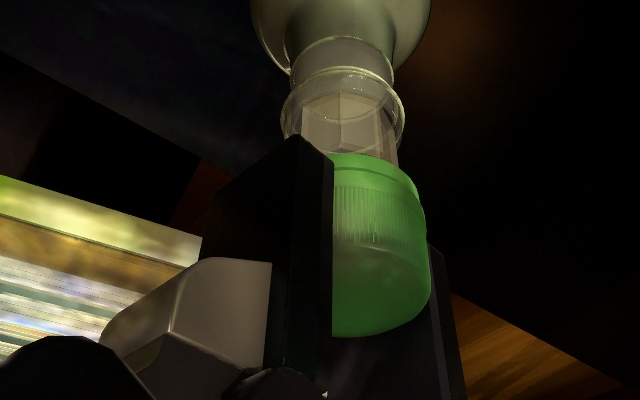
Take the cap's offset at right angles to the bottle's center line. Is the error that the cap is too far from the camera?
No
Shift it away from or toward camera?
Away
